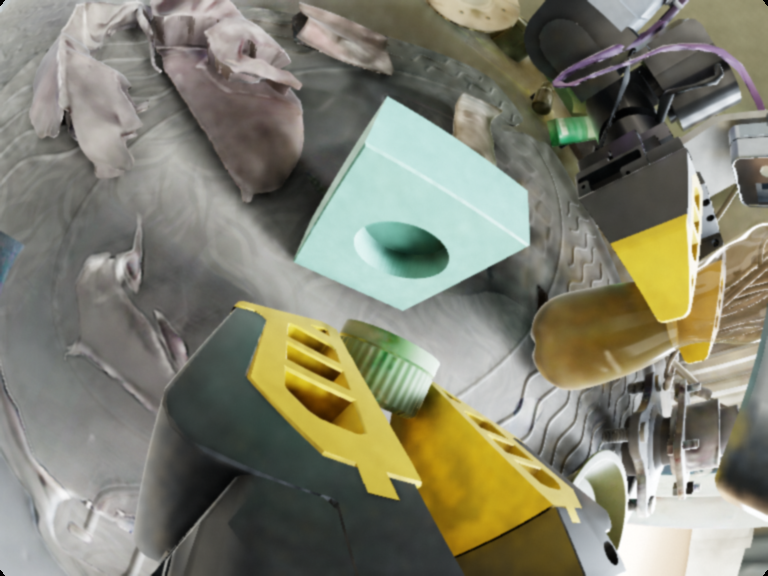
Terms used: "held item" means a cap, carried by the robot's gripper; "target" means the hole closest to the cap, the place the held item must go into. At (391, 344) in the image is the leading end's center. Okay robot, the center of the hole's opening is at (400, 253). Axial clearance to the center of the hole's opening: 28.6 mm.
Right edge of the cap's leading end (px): (438, 365)
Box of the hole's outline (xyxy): [354, 221, 448, 278]
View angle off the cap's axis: 80.4°
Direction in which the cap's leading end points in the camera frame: [0.43, -0.85, 0.31]
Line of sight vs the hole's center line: 56.9°
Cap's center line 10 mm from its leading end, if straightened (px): (383, 378)
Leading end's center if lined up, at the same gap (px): (379, 339)
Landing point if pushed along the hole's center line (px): (411, 258)

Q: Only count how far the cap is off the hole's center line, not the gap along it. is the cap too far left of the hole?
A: no

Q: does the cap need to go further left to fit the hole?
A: yes

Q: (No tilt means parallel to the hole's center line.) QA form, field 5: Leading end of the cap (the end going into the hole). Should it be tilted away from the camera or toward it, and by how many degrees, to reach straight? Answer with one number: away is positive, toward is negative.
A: 7.8°

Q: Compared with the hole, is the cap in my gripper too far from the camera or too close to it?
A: It's too far from the camera.

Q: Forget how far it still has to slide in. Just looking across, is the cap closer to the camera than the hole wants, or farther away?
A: farther away

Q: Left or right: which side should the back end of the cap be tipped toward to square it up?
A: Right
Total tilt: 13.9°
